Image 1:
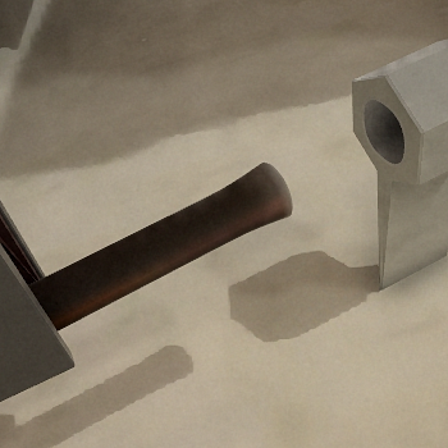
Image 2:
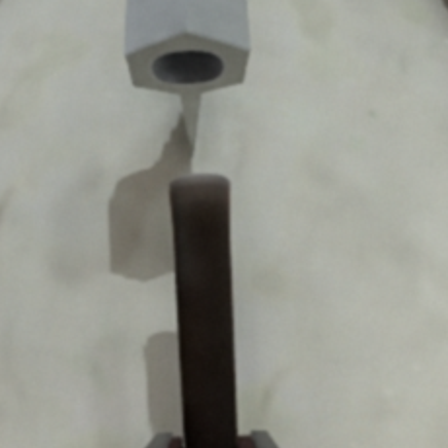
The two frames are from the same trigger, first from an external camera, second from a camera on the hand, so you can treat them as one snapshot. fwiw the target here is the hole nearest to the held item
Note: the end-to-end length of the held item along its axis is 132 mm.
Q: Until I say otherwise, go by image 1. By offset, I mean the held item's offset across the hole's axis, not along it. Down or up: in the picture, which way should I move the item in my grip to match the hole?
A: up
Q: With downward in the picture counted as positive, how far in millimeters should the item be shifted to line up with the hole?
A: -1.0 mm
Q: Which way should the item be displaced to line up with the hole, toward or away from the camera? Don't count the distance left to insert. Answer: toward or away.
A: away
